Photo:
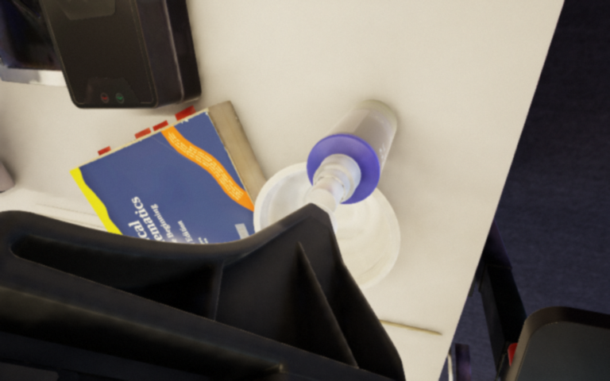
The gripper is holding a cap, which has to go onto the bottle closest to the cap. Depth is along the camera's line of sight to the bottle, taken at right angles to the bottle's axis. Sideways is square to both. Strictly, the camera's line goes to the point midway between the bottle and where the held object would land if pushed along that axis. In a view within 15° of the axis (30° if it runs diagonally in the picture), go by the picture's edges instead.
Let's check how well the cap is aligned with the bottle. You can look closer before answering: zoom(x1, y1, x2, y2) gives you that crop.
zoom(280, 150, 380, 250)
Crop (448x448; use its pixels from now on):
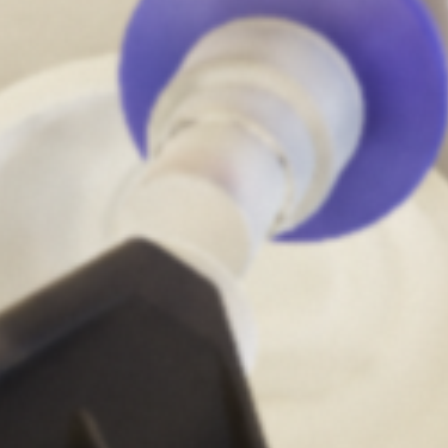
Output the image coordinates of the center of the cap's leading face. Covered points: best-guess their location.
[159, 324]
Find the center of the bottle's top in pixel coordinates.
[183, 240]
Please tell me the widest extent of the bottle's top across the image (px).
142
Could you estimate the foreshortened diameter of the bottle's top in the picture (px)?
120
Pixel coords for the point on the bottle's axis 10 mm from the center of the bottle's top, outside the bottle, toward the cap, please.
[159, 276]
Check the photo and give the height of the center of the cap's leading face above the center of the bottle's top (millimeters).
21.6
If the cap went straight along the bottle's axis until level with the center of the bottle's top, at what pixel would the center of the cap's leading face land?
[210, 240]
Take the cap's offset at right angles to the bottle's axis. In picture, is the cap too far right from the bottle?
Yes
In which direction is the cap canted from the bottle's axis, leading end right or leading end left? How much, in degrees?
1° left
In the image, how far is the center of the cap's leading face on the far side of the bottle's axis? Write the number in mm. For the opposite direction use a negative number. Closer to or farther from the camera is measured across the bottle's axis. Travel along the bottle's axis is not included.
-1.9
